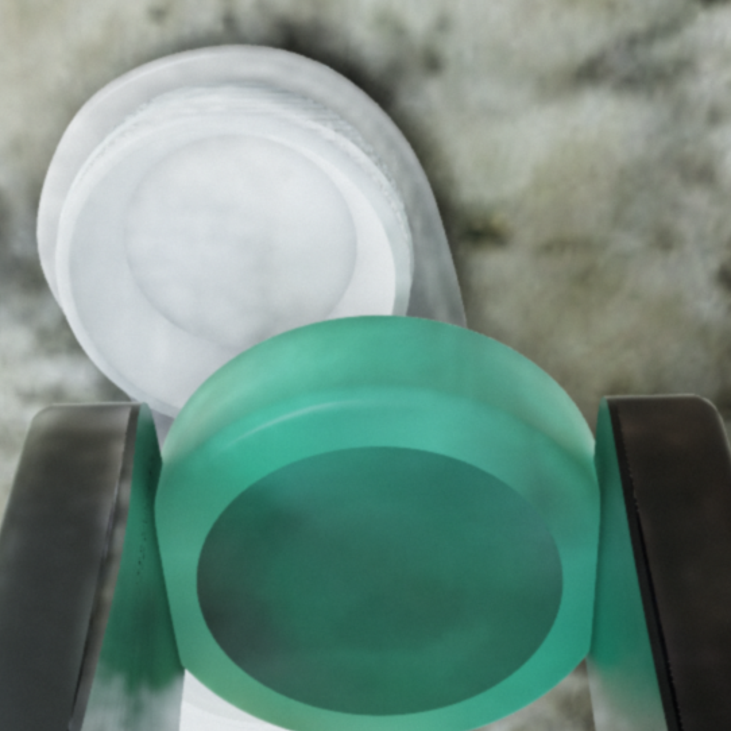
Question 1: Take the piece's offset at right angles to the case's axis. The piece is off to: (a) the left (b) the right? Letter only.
b
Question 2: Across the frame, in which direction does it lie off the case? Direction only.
right
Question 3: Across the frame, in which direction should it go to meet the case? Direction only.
left
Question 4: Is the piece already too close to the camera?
No
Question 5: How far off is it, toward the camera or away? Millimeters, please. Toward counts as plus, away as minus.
-7.1 mm
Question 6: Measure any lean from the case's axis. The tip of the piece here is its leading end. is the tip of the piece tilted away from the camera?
no
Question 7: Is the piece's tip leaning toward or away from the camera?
It's leaning toward the camera.
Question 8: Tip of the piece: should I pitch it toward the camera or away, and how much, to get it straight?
Away, 3°
